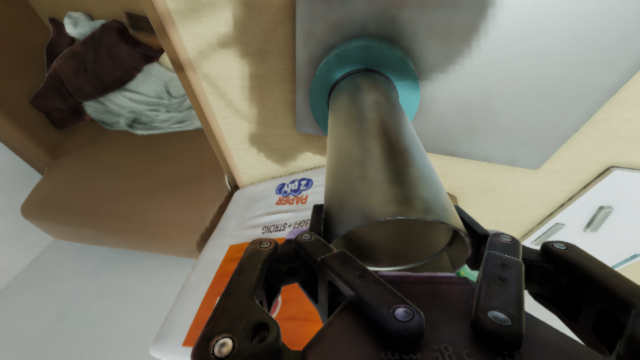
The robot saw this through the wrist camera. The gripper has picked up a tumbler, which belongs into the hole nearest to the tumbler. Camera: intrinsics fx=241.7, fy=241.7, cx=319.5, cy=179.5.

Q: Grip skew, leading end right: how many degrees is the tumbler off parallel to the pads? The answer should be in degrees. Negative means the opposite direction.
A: -1

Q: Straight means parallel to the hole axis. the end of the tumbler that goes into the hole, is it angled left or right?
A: left

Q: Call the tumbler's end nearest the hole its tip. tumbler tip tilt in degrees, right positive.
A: -8

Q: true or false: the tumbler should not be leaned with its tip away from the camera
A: true

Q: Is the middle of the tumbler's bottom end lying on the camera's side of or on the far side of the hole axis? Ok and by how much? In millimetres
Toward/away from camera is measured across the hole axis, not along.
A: camera's side, 4 mm
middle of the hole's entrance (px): [362, 104]
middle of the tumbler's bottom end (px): [361, 104]
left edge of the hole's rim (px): [330, 102]
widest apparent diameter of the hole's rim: 66 px
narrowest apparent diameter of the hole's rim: 59 px
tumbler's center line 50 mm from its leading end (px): [366, 128]
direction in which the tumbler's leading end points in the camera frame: [0.03, -0.68, 0.73]
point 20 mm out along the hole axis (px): [361, 113]
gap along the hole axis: 9 mm
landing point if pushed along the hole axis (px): [361, 100]
